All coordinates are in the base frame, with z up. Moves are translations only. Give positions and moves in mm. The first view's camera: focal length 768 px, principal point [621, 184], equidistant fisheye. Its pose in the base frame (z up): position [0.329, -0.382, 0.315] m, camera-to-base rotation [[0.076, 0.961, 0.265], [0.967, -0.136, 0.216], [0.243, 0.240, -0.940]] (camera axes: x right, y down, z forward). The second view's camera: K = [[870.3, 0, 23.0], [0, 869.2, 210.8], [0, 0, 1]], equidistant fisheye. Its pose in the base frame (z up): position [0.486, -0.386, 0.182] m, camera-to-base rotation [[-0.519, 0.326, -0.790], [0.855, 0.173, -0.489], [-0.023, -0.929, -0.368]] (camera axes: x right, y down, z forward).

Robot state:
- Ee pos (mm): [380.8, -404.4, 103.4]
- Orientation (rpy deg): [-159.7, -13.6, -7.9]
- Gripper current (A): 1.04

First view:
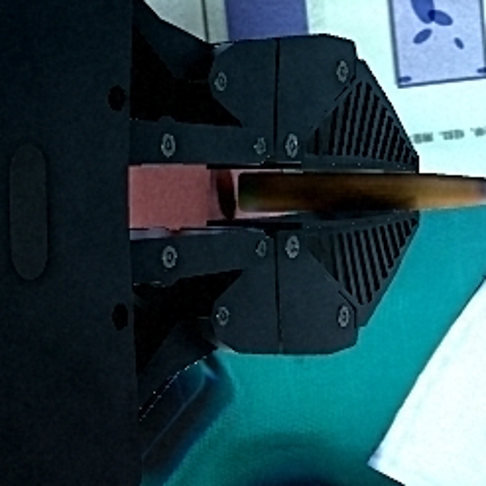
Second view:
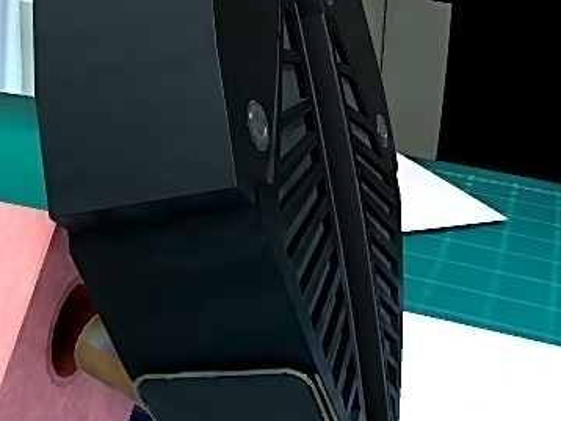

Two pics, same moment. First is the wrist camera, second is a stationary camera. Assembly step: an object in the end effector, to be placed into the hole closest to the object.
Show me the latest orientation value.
[-159.7, -13.6, -7.9]
